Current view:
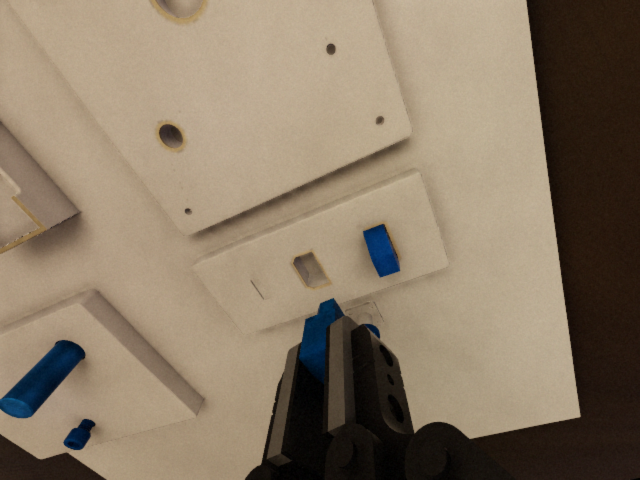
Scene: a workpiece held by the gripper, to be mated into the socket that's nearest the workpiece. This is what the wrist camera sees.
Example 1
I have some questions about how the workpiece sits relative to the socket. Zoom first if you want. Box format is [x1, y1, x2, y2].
[260, 200, 410, 350]
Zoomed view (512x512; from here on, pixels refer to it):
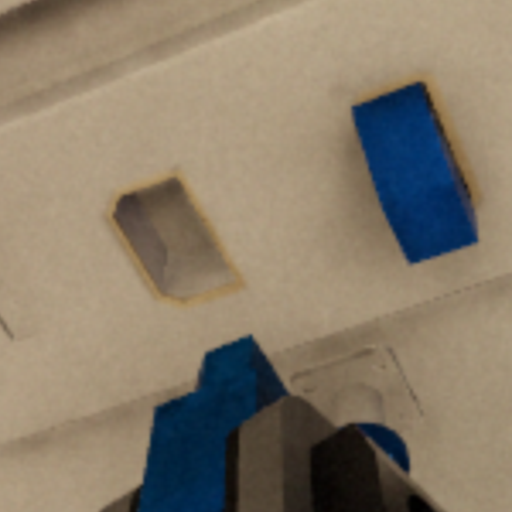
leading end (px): [255, 398]
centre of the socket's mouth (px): [172, 245]
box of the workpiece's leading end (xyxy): [198, 336, 317, 452]
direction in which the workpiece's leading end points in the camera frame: [0.07, -0.47, 0.88]
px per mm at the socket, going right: 7.0
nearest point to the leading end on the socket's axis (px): [151, 413]
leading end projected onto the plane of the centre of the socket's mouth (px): [255, 231]
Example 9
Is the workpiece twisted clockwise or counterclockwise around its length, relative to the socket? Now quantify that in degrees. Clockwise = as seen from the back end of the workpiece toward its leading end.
counterclockwise, 3 deg
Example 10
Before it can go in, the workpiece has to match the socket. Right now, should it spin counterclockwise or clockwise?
clockwise
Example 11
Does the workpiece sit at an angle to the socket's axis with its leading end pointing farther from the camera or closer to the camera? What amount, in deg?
0 deg
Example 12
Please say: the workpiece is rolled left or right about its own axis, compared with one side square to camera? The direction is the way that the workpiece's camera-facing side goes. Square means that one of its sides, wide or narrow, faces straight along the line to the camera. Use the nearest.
left
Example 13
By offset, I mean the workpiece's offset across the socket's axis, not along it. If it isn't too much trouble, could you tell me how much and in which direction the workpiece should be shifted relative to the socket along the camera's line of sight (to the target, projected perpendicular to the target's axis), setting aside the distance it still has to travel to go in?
3 mm away from the camera
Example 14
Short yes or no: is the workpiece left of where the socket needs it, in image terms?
No
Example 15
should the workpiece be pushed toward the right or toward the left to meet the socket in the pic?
toward the left
